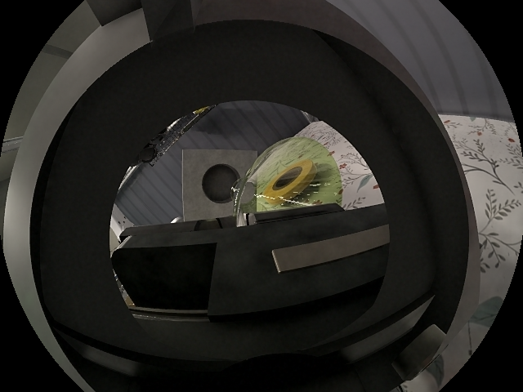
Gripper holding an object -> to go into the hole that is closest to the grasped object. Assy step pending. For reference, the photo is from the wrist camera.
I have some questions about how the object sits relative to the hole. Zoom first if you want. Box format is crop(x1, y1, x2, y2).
crop(170, 150, 310, 290)
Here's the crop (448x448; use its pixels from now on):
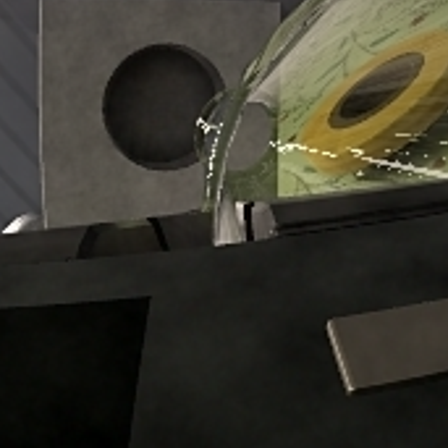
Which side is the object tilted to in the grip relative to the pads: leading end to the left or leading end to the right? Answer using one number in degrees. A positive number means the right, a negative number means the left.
-26
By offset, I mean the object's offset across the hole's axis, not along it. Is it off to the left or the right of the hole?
right
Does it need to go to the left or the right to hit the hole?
left
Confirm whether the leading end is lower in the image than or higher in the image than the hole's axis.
Lower
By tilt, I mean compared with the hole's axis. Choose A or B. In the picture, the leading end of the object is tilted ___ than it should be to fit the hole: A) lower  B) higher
B
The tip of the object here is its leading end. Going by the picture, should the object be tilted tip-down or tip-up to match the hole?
tip-down
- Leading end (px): (238, 134)
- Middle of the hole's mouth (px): (166, 107)
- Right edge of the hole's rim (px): (229, 105)
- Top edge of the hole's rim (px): (165, 42)
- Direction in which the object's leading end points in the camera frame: [-0.54, -0.18, 0.82]
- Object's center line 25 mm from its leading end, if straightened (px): (260, 143)
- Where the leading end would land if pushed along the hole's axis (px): (232, 131)
